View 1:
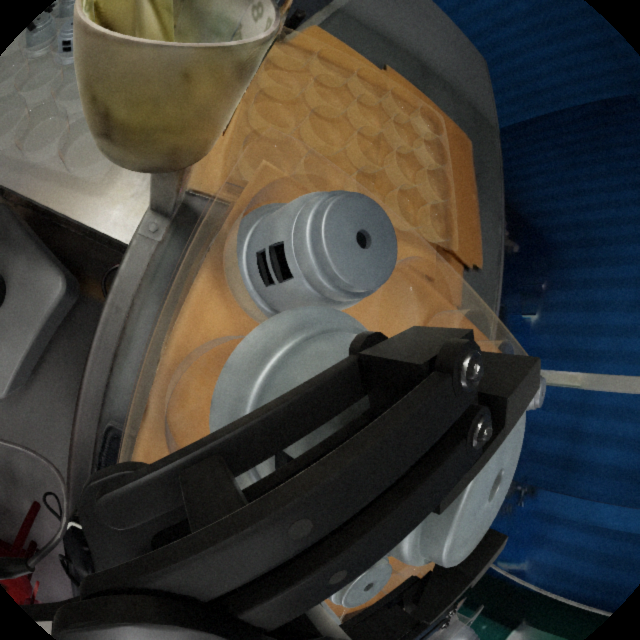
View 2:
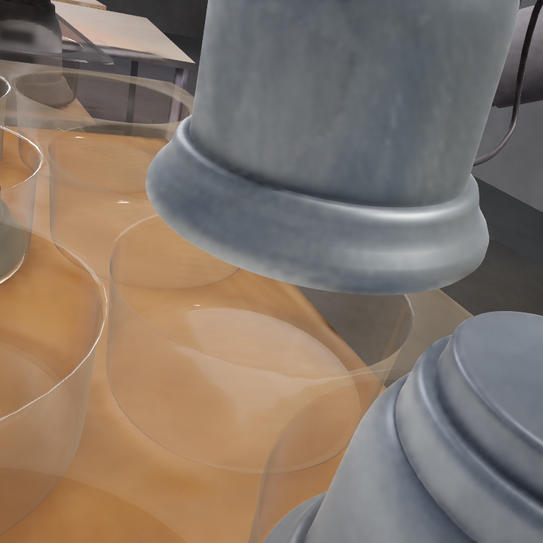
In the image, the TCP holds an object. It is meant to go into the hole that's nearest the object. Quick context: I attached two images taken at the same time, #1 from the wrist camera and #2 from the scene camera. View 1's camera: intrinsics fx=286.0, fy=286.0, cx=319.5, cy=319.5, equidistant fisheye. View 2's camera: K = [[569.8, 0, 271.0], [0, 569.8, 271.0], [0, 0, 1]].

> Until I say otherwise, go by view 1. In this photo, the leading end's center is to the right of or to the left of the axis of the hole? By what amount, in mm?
12 mm right
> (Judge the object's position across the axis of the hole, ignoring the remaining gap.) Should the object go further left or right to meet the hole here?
left
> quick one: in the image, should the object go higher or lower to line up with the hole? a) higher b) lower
b
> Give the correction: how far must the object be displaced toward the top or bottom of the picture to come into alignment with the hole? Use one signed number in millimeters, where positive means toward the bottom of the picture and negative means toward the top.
+19 mm
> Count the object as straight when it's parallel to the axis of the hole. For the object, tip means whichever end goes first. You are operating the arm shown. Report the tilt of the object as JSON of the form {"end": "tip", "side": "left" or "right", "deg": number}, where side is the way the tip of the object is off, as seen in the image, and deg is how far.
{"end": "tip", "side": "left", "deg": 4}
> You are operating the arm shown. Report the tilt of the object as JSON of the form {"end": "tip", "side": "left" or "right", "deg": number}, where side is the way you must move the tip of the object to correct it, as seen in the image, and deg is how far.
{"end": "tip", "side": "right", "deg": 4}
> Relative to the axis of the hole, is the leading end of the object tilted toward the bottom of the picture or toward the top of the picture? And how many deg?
1° up
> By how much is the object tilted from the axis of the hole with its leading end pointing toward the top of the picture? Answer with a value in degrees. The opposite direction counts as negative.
+1
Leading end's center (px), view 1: (311, 411)
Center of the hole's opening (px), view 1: (258, 428)
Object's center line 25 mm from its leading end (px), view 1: (350, 429)
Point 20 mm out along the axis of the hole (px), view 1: (273, 441)
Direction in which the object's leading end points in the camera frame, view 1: [-0.60, -0.03, 0.80]
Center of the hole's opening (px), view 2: (265, 274)
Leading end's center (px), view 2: (316, 204)
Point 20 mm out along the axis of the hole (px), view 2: (278, 220)
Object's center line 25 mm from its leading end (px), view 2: (336, 114)
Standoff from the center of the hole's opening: 36 mm
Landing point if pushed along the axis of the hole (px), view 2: (286, 311)
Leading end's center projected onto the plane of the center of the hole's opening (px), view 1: (277, 393)
